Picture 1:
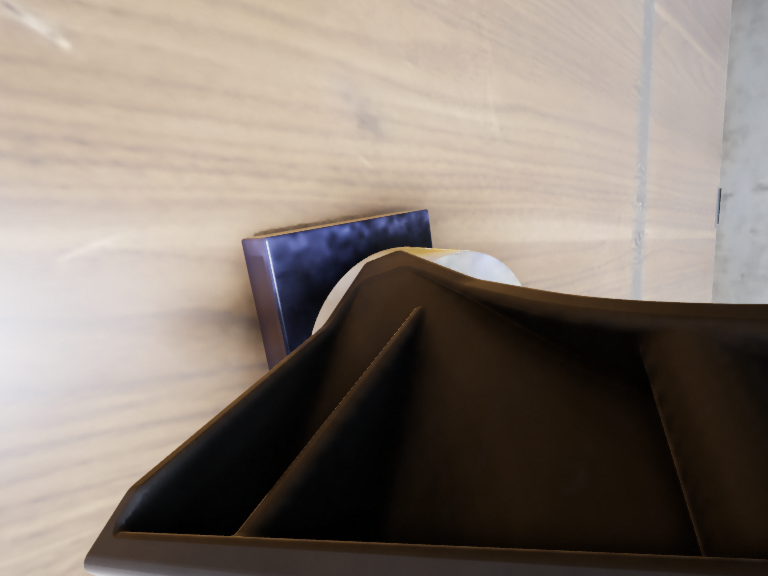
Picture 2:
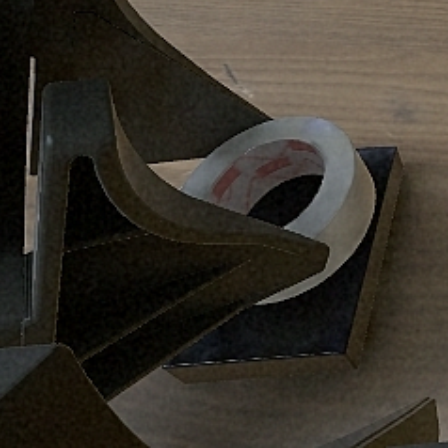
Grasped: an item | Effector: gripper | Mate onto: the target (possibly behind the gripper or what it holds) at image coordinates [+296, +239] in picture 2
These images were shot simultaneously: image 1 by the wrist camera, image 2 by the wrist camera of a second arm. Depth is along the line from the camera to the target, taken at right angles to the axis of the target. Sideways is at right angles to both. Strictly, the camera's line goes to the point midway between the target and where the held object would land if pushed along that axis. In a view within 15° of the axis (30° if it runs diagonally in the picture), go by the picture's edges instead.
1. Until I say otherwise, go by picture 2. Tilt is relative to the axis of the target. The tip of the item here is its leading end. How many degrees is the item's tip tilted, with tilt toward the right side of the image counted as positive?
3°
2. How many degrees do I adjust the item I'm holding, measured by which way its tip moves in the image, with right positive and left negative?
-3°
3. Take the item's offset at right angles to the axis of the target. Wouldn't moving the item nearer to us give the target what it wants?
Yes
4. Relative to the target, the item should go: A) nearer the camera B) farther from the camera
A
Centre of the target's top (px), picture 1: [379, 353]
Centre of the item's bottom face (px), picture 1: [399, 348]
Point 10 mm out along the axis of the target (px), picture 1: [398, 359]
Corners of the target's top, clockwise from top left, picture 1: [262, 236], [429, 207], [455, 431], [321, 522]
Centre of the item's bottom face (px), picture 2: [294, 219]
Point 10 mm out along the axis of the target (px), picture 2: [288, 228]
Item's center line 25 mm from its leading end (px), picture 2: [269, 190]
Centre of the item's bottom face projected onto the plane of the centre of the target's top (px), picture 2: [302, 231]
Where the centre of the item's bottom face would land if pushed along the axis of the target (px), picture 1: [380, 343]
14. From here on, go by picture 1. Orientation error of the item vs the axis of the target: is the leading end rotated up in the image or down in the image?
Up
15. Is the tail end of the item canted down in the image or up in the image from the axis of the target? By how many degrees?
Down, 3 degrees
